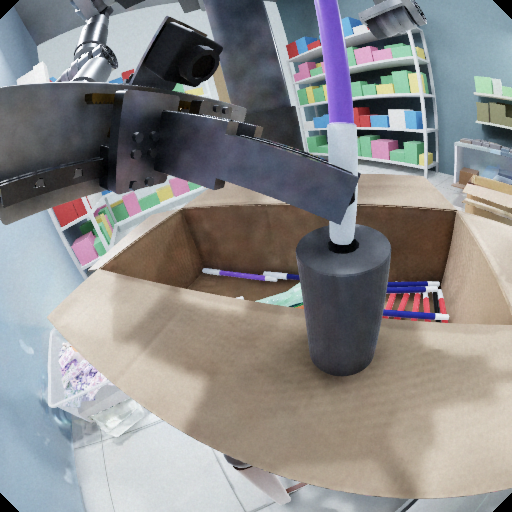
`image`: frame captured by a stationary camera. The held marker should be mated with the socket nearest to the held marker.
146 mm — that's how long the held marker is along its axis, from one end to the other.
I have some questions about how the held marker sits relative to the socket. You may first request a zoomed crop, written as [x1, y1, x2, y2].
[290, 190, 390, 290]
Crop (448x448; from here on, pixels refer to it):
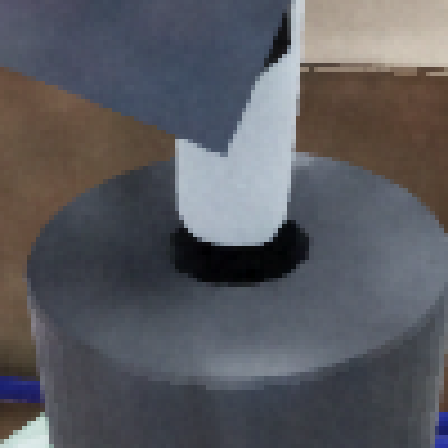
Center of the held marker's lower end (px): [231, 229]
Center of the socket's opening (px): [238, 245]
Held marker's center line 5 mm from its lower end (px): [234, 169]
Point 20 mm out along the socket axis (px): [221, 3]
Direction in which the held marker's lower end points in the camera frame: [0.07, 0.92, 0.39]
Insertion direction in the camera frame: [0.22, 0.83, 0.51]
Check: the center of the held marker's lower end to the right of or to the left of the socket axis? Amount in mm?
0.5 mm left
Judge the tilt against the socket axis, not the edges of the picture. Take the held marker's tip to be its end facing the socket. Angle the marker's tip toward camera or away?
away
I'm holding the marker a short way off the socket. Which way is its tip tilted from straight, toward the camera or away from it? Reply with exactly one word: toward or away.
toward
